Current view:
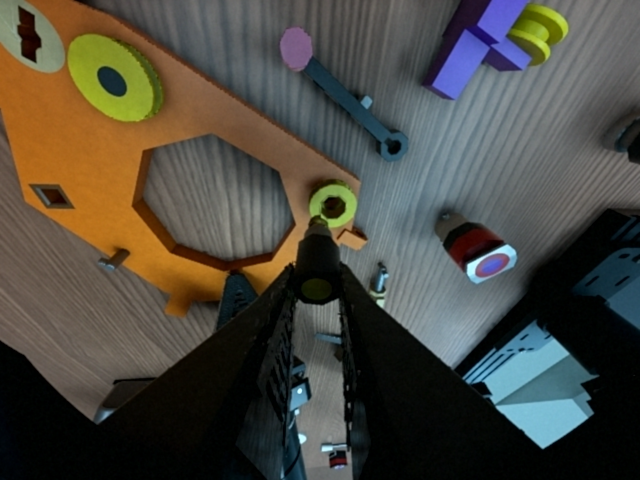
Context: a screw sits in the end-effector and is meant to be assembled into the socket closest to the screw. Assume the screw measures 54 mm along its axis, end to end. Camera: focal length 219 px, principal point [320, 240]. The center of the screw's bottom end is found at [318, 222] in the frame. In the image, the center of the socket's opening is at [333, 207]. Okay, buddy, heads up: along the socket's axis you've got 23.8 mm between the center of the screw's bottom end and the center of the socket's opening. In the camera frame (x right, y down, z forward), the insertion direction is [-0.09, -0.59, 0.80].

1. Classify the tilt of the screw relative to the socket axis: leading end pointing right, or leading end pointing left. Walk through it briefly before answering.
Leading end at [318, 222]
50 mm back along its center line: [316, 283]
If it were straight, that would be at [328, 283]
The difference has a component of 11.3 px left
At about 2.33 px/mm, that's 11.3 / 2.33 = 4.8 mm
Its rear end leans asin(4.8 / 50) = 6° that way, so its leading end points right
Final answer: Right
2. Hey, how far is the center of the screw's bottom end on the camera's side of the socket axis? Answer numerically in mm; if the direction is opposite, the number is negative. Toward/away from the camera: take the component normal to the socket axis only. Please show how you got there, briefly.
Leading end at [318, 222], socket at [333, 207]
Gap along the axis ≈ 23.8 mm
Pushed straight in, it lands at [315, 204]
Its miss has a component of 7.6 px closer to the camera
Scale that way ≈ 1.26 px/mm
Offset = 7.6 / 1.26 = 6.0 mm
Final answer: 6.0
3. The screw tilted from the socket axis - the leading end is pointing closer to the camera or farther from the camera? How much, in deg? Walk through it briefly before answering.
If it were straight, the screw would be seen about 32° from end-on
It's seen about 31° from end-on
Its rear end leans 32 - 31 = 1° closer to the camera, so its leading end points farther from the camera
Final answer: Farther, 1°
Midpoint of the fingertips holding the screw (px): [317, 274]
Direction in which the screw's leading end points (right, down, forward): [0.01, -0.58, 0.81]
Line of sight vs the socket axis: 29°
